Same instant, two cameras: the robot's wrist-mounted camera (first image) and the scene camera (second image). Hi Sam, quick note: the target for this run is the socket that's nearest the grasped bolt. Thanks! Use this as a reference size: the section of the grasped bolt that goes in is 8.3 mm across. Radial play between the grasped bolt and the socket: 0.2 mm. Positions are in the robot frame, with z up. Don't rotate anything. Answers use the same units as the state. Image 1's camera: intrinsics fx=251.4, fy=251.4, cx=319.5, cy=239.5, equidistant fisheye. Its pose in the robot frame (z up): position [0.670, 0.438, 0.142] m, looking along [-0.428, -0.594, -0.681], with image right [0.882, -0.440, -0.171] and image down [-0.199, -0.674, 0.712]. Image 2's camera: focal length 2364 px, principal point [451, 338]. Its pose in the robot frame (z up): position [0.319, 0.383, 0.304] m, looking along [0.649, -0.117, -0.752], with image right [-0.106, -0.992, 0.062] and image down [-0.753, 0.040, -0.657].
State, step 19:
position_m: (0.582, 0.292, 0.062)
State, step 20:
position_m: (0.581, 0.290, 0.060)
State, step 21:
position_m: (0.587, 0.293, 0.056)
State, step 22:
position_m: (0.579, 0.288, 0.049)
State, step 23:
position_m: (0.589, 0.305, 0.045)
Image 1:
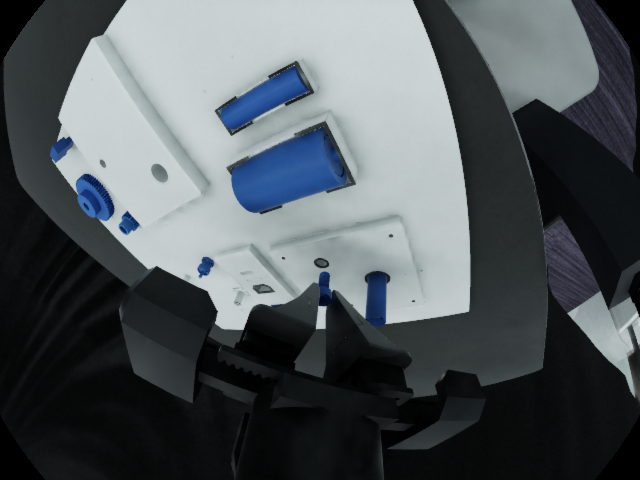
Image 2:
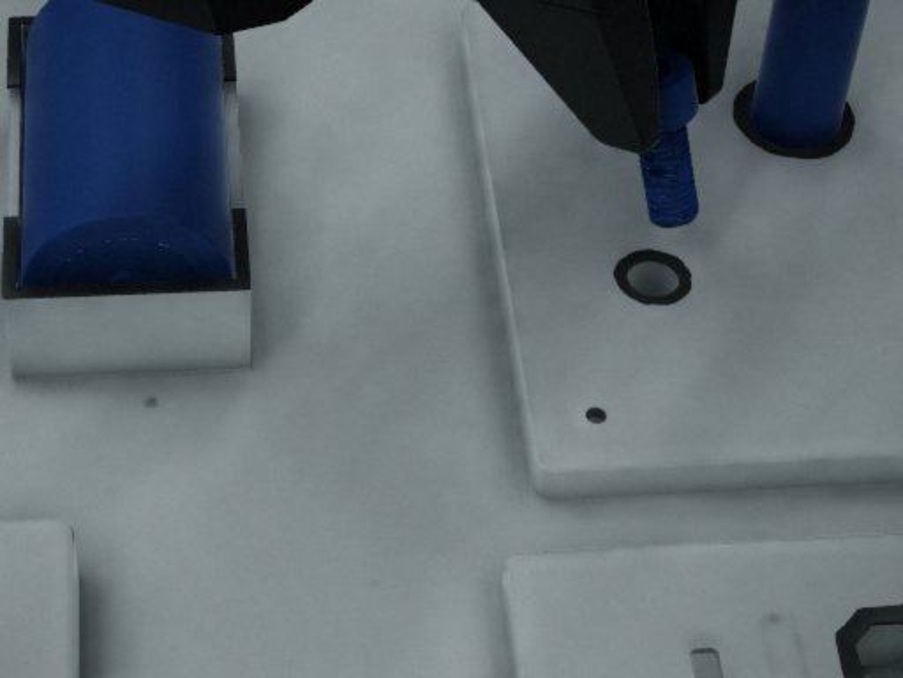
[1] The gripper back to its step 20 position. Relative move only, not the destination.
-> (-0.008, -0.015, 0.015)

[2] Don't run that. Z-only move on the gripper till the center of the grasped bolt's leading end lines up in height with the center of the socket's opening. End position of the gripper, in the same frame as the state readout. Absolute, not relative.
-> (0.589, 0.305, 0.034)
